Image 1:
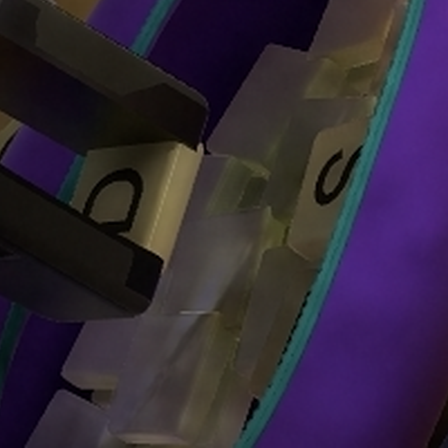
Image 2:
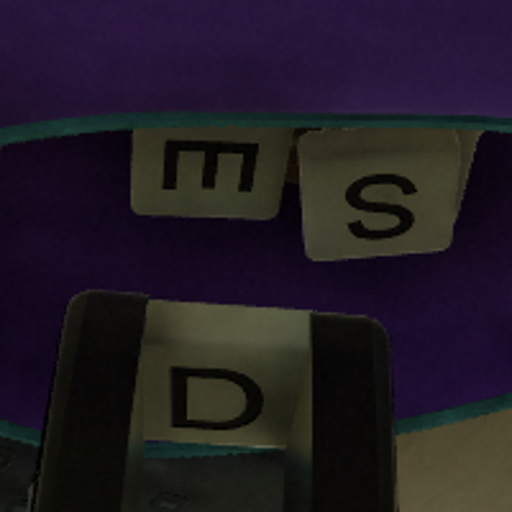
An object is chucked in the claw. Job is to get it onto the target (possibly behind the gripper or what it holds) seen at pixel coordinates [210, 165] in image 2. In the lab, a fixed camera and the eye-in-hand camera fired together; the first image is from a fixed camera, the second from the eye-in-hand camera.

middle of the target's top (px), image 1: [311, 327]
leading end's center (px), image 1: [139, 216]
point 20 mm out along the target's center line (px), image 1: [203, 254]
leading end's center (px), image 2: [220, 359]
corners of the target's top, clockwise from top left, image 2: [133, 101], [299, 109], [278, 223], [129, 218]
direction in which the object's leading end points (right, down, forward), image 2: [0.04, -0.82, 0.57]
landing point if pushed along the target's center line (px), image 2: [211, 156]
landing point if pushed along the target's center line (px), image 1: [304, 328]

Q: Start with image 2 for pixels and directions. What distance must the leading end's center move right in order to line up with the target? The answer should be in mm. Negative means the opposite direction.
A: -0.2

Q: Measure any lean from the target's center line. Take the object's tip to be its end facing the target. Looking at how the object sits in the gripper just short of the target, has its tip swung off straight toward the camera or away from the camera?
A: Its tip has swung 1.7° toward the camera.

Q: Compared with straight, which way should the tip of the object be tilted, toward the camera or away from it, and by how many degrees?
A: Away from the camera, 1.7°

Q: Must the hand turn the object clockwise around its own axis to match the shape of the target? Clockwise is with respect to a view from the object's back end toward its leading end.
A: yes

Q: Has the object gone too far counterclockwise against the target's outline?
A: Yes

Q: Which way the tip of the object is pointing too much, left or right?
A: It points too much to the right.

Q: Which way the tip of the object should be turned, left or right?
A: It should be turned to the left.

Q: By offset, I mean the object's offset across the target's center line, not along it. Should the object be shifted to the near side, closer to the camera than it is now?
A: No
